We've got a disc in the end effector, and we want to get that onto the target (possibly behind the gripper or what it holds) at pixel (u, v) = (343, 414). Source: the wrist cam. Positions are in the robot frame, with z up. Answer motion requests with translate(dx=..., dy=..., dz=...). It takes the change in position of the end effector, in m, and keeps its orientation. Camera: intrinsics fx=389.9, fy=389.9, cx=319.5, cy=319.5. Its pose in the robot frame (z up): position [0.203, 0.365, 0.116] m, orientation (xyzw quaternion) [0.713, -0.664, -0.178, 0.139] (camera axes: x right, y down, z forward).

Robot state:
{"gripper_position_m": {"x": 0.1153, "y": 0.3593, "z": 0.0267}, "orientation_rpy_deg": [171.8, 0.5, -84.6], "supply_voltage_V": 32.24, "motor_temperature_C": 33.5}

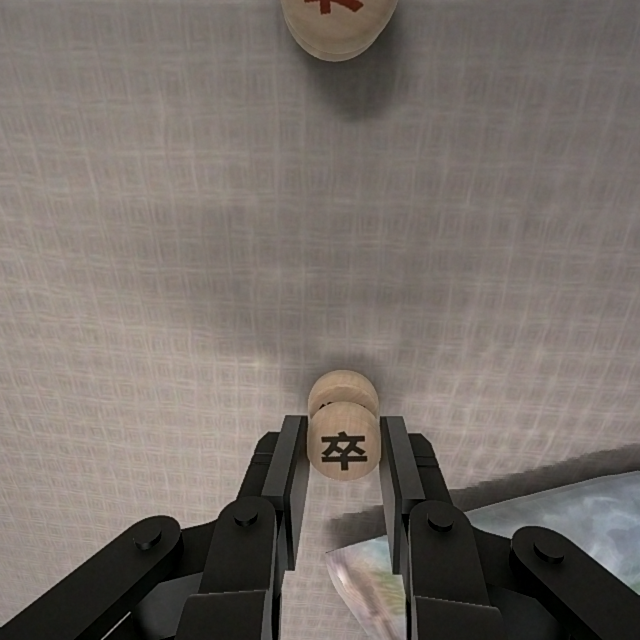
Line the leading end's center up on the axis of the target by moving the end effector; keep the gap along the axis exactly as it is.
translate(dx=0.0031, dy=0.0007, dz=0.0000)

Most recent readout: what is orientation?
[171.8, 0.5, -84.6]
